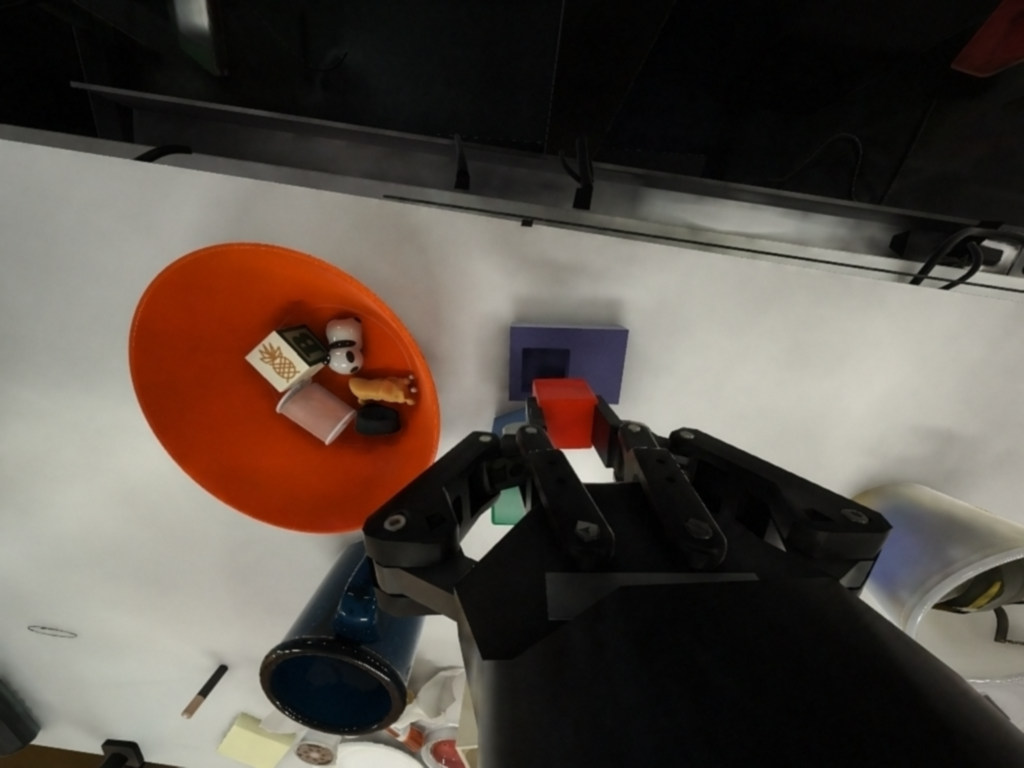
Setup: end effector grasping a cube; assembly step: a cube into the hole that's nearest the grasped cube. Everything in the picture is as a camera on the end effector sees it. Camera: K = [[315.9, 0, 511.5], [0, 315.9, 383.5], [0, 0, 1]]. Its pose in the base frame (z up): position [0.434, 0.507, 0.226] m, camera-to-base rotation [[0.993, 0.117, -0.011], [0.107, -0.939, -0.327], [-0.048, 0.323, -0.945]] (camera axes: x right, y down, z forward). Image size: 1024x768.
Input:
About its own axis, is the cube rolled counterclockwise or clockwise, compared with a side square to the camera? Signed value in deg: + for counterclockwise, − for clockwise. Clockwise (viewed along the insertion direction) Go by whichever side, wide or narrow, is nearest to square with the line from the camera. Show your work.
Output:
Across its leading end, its midline runs from x=532, y=401 to x=582, y=400
Square to the camera, that would run from x=533, y=409 to x=581, y=392
So it's rolled about 21° clockwise
So: -21

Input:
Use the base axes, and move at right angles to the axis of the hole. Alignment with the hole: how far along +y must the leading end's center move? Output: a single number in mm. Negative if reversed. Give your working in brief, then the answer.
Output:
Move right ≈ -3.8 mm, along [0.94, 0.33, 0.00]
Move to the far side ≈ -11.5 mm, along [0.33, -0.94, 0.00]
y: -3.8 × 0.33 + -11.5 × -0.94 = 9.6 mm
So: 9.6

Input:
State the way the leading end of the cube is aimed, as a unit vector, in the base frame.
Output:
[-0.08, 0.05, -1.00]

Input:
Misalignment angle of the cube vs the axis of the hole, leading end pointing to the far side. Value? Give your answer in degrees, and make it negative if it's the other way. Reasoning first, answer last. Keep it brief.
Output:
If it were straight, the cube would be seen about 23° from end-on
It's seen about 27° from end-on
Its back end leans 27 - 23 = 4° to the far side, so its leading end points to the near side
So: -4

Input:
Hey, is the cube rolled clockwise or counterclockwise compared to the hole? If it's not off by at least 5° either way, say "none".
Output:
none

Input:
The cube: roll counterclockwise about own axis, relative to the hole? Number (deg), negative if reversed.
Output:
1

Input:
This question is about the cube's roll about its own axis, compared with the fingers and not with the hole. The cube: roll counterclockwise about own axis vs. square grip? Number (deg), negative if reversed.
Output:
1

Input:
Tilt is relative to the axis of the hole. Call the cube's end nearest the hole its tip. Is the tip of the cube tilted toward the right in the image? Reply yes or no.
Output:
no

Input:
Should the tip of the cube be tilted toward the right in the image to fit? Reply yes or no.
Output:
yes

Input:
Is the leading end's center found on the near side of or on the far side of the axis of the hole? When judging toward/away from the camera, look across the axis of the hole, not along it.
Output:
Far side

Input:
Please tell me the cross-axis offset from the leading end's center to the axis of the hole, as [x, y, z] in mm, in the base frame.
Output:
[-7.4, 9.6, 0.0]
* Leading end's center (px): x=557, y=401
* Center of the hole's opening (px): x=544, y=371
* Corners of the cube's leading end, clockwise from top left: x=532, y=378, x=584, y=377, x=580, y=422, x=531, y=423
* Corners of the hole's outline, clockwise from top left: x=521, y=347, x=570, y=348, x=566, y=393, x=520, y=392
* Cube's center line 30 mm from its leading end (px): x=566, y=426
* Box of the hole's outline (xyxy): [520, 347, 570, 393]
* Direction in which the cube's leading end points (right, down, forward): [-0.03, -0.38, 0.92]
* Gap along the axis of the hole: 27.3 mm
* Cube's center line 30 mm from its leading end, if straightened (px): x=562, y=423
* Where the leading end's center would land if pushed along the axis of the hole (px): x=553, y=385
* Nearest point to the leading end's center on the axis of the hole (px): x=547, y=384
